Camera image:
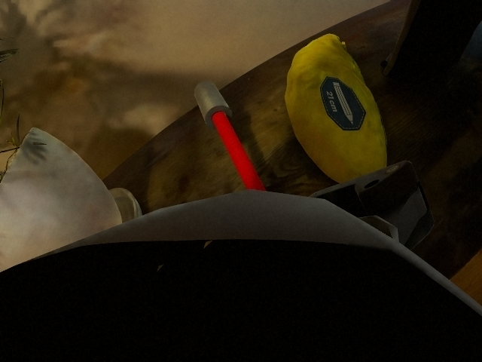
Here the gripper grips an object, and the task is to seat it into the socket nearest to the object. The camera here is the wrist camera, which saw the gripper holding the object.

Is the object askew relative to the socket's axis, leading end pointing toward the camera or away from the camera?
toward
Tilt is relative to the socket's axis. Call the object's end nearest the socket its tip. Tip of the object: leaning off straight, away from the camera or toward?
Toward
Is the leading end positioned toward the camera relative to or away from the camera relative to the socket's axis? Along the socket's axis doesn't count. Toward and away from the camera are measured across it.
toward
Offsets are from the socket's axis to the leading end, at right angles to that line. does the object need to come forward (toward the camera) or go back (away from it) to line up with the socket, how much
back, 4.6 mm
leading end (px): (217, 115)
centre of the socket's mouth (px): (218, 117)
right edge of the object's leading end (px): (223, 112)
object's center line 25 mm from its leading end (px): (229, 137)
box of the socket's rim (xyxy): [211, 110, 226, 124]
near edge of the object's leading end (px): (215, 111)
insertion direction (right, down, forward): [-0.32, -0.68, 0.66]
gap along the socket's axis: 0.0024 m
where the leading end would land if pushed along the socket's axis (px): (217, 113)
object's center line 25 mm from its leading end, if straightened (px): (225, 130)
